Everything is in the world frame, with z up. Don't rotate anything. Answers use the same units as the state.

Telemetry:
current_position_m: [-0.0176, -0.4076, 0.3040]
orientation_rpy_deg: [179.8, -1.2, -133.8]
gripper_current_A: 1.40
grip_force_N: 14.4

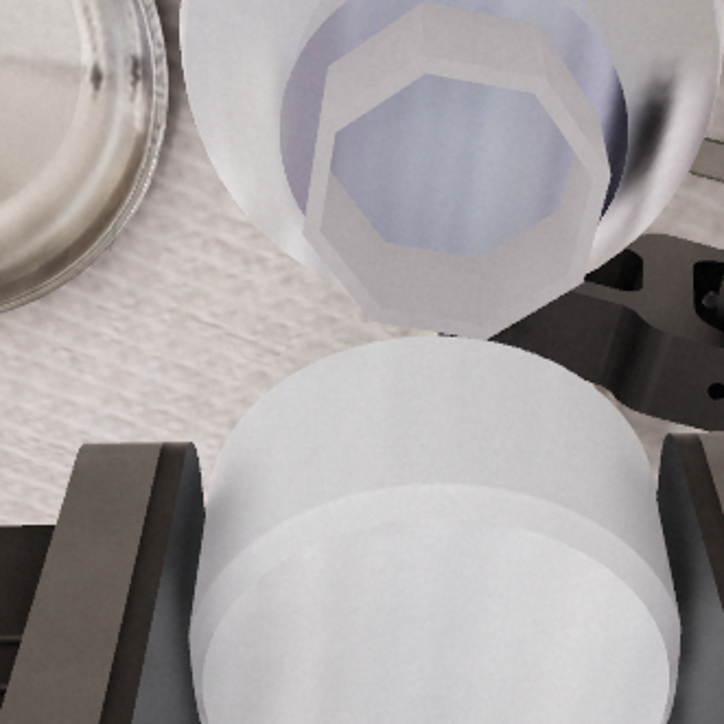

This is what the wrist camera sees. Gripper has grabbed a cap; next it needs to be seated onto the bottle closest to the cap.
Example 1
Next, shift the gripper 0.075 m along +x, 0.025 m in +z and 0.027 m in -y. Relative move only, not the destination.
[0.0750, -0.0270, 0.0250]
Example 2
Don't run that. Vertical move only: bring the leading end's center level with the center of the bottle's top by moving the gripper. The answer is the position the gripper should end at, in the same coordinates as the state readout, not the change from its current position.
[-0.0176, -0.4076, 0.2717]
